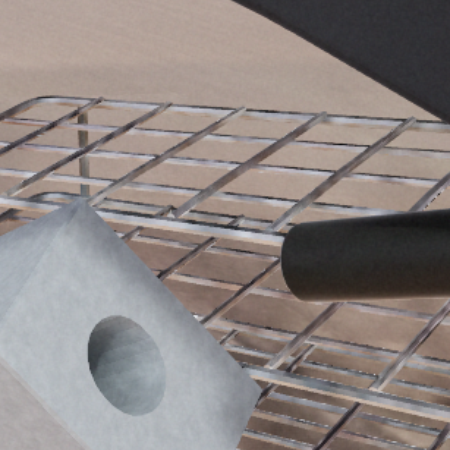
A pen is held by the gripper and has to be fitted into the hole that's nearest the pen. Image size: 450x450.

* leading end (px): [300, 263]
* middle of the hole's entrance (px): [127, 365]
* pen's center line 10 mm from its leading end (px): [406, 255]
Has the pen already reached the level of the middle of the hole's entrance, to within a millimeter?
no
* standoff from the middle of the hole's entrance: 27.1 mm
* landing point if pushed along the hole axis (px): [98, 332]
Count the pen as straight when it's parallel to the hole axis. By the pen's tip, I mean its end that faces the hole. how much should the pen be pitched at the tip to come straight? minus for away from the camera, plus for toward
-2.4°
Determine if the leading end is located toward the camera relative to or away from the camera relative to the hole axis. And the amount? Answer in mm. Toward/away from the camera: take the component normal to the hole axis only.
2.5 mm toward
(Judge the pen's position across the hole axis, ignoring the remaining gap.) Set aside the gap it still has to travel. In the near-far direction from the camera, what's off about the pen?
It's too near the camera.
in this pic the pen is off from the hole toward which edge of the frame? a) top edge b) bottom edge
a
